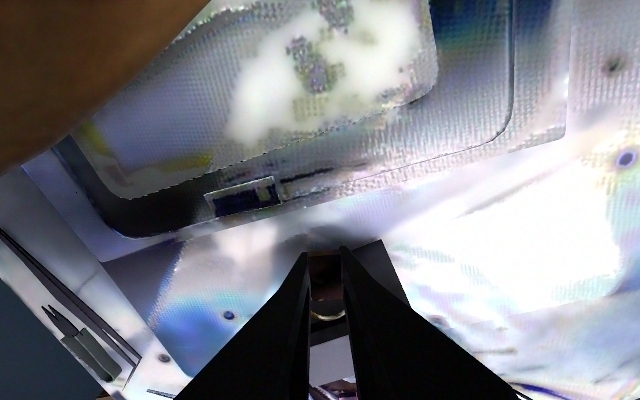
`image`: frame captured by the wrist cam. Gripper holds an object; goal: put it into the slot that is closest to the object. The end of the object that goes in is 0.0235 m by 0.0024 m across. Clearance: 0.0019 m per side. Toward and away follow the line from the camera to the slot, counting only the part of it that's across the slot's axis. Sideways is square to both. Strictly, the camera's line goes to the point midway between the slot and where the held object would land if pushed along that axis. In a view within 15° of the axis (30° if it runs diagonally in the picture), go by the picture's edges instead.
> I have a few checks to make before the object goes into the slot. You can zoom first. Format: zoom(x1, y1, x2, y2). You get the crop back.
zoom(230, 220, 400, 390)
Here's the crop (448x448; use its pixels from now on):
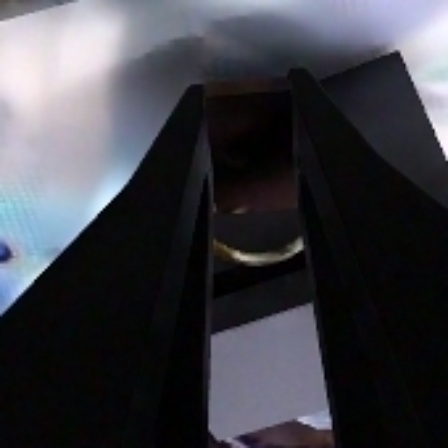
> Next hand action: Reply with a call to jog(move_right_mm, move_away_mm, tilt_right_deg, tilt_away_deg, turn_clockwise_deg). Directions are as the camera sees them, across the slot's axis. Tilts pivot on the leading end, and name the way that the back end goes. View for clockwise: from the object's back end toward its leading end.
jog(-3.1, 2.7, -16, 16, 1)
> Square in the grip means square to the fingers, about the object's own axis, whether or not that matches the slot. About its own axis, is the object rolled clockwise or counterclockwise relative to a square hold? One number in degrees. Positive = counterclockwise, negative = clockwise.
1
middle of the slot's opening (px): (249, 274)
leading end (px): (261, 263)
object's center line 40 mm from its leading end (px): (249, 116)
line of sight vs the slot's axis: 47°
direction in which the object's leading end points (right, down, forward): [0.07, 0.88, 0.47]
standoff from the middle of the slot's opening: 3.0 mm
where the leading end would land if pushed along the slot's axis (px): (267, 273)
